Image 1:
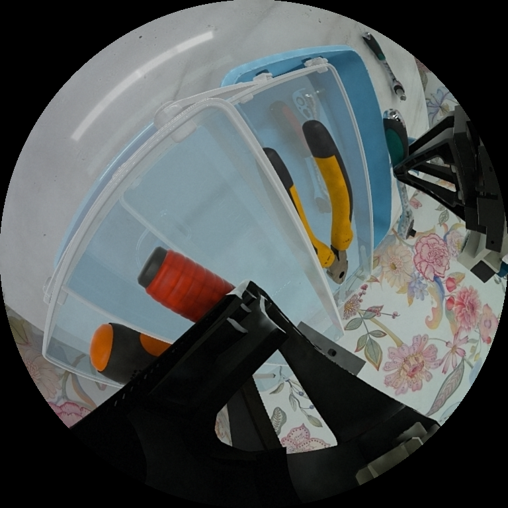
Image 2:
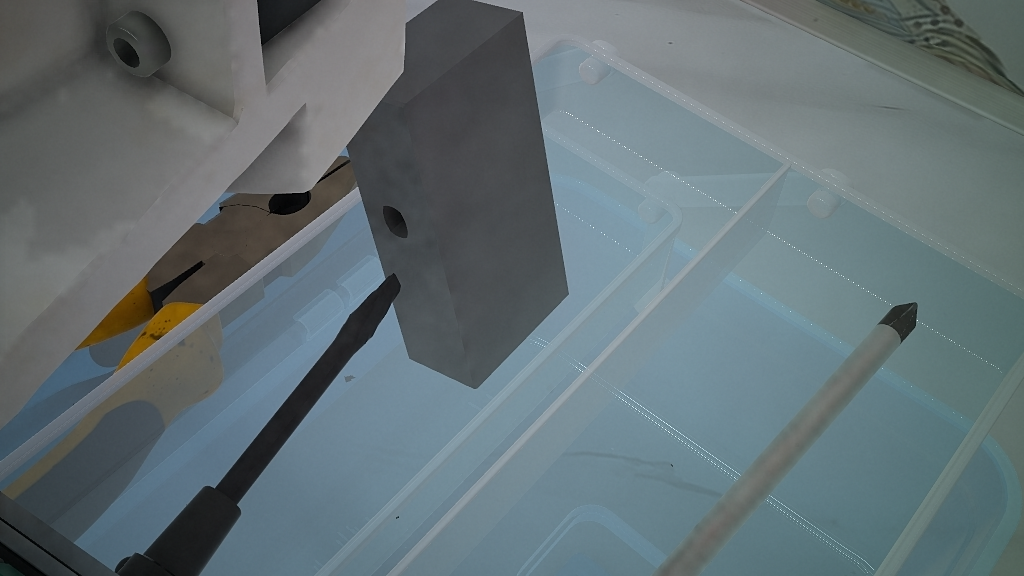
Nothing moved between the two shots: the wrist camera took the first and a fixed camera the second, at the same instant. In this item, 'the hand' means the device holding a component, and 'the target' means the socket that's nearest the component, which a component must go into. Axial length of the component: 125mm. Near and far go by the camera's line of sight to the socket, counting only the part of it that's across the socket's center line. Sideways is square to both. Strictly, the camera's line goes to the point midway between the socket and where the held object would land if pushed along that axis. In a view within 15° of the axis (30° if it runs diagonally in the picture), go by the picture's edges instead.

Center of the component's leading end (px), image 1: (319, 348)
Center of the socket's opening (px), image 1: (331, 352)
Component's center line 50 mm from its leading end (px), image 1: (285, 335)
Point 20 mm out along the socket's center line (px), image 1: (327, 351)
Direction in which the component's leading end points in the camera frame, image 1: [0.65, 0.54, 0.53]
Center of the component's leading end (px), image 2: (397, 280)
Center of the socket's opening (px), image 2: (395, 222)
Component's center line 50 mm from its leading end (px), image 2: (219, 505)
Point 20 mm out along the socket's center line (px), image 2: (317, 289)
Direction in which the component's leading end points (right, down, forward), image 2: [0.53, -0.73, 0.44]
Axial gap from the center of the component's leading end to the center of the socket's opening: 4.7 mm
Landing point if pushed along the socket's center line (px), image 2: (414, 264)
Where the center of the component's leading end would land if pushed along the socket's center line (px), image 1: (321, 348)
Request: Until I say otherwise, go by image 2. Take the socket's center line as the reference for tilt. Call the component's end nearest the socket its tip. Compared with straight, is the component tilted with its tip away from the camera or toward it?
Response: It's tilted with its tip toward the camera.
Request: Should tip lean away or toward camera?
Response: away
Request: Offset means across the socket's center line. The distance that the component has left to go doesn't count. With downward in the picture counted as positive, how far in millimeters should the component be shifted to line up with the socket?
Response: -7.9 mm
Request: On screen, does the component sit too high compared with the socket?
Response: No
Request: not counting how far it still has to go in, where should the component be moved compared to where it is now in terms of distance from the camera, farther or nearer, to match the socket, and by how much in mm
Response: nearer, 5.0 mm
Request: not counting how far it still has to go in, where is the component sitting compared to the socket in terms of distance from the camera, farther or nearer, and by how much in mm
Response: farther, 5.0 mm
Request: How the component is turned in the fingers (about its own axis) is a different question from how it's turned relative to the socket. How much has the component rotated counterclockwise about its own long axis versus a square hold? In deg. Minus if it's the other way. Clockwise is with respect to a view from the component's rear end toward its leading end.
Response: 18
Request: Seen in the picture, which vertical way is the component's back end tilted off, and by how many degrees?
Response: Down, 9°
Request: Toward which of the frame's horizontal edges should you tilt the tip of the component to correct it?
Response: Toward the bottom edge
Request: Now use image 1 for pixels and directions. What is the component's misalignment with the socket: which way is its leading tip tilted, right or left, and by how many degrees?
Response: Right, 9 degrees
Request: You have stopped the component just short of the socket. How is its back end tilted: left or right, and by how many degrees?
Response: Left, 9°
